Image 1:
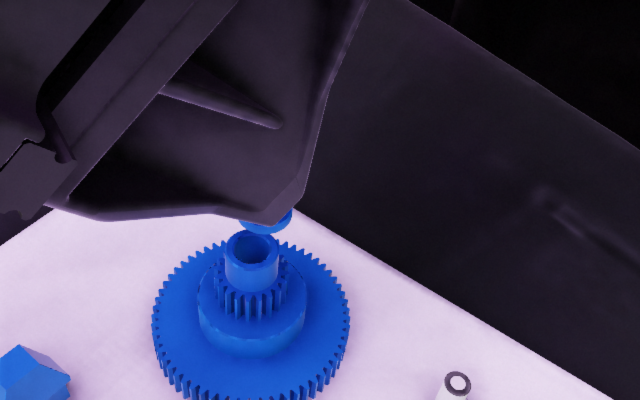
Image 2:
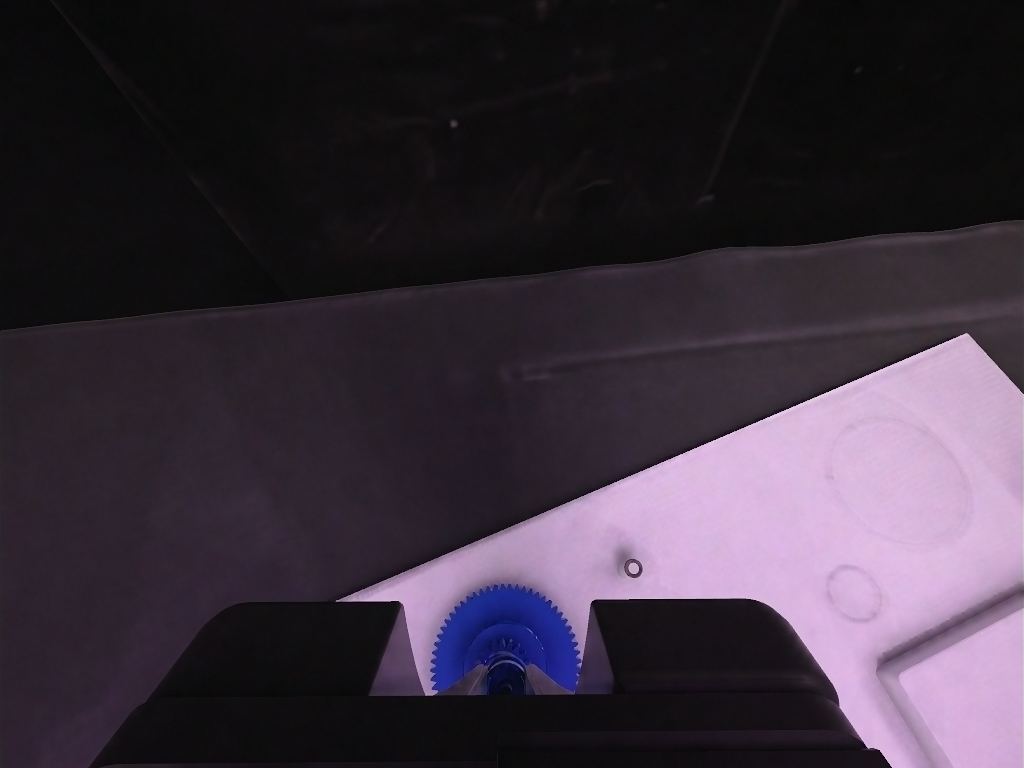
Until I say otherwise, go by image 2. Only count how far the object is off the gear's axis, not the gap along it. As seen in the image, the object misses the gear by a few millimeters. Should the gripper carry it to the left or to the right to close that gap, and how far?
To the left, 2.6 mm

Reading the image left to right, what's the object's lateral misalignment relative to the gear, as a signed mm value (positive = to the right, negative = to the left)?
+2.6 mm

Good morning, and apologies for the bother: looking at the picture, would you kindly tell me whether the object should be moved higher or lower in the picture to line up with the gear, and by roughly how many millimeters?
Lower, by 2.1 mm

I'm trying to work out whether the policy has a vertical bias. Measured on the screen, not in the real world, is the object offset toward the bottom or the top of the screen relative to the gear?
Top
